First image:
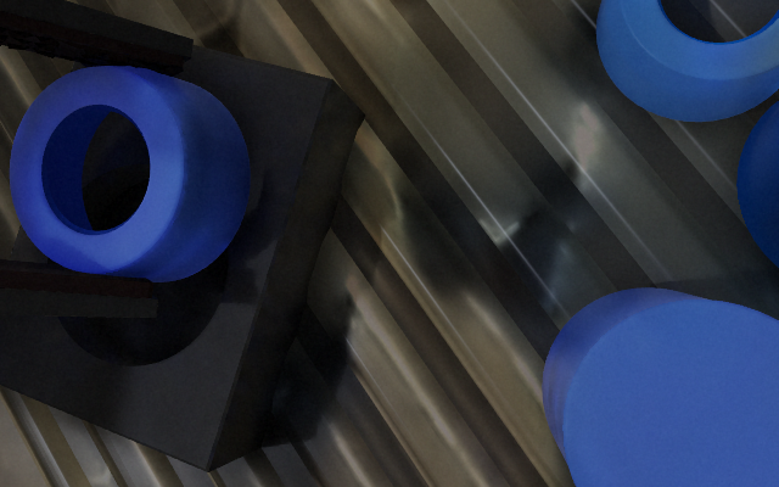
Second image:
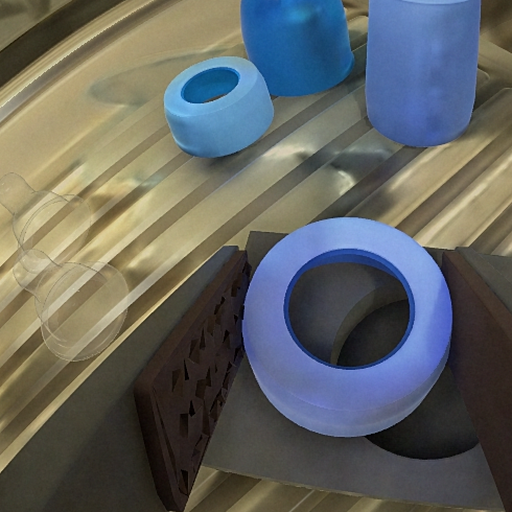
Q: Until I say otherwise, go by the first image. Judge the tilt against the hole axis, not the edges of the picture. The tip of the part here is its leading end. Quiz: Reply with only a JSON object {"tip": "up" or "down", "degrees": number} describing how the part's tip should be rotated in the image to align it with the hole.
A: {"tip": "down", "degrees": 5.5}
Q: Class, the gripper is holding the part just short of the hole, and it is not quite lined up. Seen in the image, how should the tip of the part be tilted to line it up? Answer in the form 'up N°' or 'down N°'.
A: down 5.5°
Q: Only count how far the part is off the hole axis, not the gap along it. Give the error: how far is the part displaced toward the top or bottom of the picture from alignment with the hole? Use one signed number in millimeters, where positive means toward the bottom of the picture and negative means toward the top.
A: -19 mm
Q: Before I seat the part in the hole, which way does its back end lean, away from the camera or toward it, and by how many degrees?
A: Away from the camera, by 1.7 degrees.
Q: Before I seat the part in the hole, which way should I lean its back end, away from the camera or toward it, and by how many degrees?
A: Toward the camera, by 1.7 degrees.
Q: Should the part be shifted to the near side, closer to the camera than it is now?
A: No
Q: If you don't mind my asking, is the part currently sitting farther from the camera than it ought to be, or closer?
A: closer
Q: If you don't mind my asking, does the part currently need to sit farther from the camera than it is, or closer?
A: farther
